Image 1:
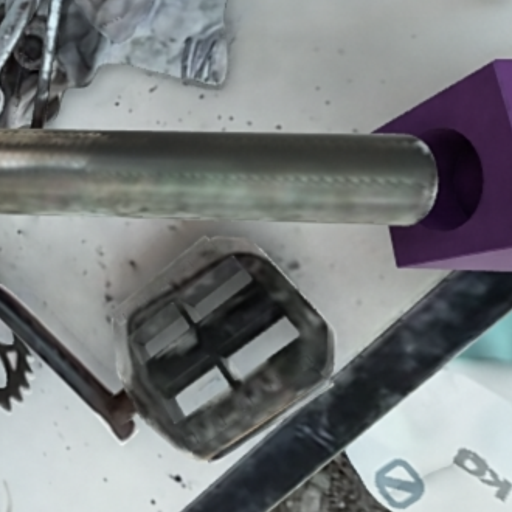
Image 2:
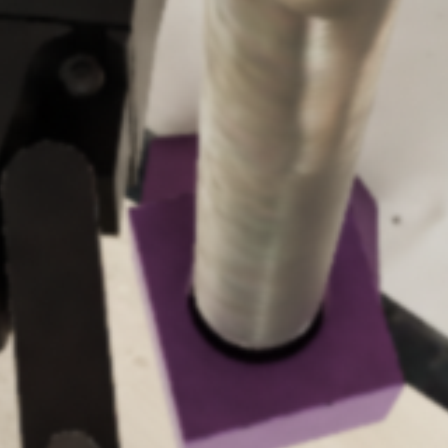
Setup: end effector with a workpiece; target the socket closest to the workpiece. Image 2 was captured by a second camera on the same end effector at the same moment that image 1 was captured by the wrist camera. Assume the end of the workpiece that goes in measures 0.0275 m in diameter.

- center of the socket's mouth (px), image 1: (437, 179)
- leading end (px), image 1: (405, 179)
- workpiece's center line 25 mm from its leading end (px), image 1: (319, 178)
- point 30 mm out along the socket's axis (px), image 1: (338, 177)
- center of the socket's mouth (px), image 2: (258, 291)
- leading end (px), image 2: (258, 285)
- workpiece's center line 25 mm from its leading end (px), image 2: (264, 246)
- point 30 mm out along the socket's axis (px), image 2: (265, 251)
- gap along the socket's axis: 11.1 mm
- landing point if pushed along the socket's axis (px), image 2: (256, 299)
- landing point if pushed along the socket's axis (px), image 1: (442, 180)
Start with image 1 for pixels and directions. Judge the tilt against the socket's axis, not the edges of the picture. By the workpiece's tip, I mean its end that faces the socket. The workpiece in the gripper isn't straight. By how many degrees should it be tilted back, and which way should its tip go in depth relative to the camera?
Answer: 2°, tip away from the camera
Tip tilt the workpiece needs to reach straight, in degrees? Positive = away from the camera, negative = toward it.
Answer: +2°
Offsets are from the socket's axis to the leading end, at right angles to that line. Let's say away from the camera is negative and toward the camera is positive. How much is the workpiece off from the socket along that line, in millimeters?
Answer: +1.8 mm
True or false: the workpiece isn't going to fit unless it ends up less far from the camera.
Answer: False
